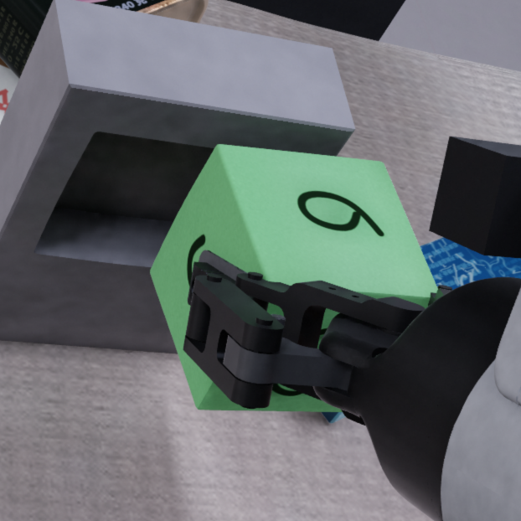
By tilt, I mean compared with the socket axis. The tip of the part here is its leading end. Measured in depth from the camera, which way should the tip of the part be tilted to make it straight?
Toward the camera

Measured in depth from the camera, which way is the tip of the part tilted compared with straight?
Away from the camera

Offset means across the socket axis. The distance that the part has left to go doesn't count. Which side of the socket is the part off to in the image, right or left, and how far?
Right, 39.4 mm

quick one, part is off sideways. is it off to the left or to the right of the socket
to the right

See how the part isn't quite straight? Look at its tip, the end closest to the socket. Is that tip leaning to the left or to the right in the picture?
Left

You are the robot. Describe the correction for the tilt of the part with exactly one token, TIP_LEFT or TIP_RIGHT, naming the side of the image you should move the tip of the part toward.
TIP_RIGHT

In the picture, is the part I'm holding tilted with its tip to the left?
Yes
